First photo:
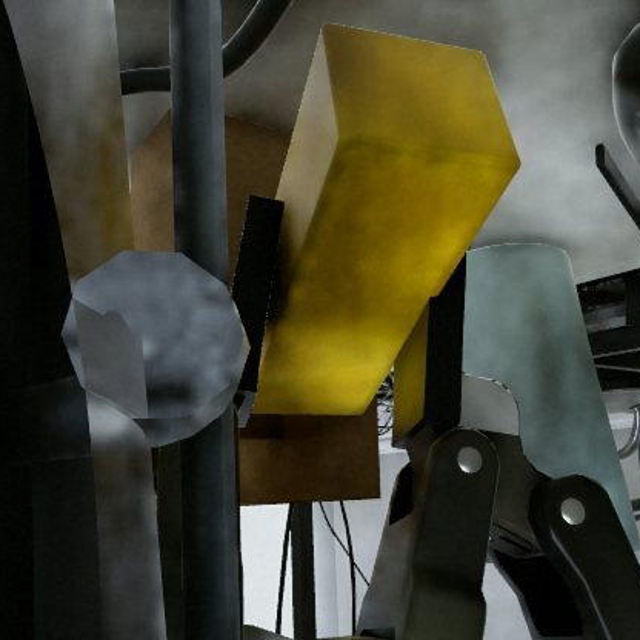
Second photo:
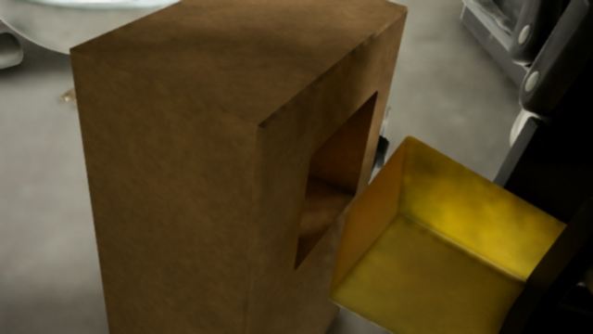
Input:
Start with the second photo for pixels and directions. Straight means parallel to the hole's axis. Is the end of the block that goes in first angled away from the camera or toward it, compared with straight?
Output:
toward
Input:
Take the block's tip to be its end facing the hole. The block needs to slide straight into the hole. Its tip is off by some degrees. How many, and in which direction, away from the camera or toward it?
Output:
26.0 degrees, toward the camera.
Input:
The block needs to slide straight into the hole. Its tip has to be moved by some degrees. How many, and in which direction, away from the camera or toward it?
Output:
26.0 degrees, away from the camera.
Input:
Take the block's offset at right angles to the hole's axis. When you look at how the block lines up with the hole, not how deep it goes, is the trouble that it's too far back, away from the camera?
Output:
No
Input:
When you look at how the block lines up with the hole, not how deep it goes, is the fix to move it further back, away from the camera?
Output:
Yes
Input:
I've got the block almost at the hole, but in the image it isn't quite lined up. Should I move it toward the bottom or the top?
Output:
top
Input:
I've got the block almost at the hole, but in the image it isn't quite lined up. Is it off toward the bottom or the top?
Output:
bottom
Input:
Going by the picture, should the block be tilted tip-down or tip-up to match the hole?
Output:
tip-down
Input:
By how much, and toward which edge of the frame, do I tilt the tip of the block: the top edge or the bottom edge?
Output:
5.6° toward the bottom edge
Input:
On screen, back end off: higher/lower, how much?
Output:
Lower, 5.6°
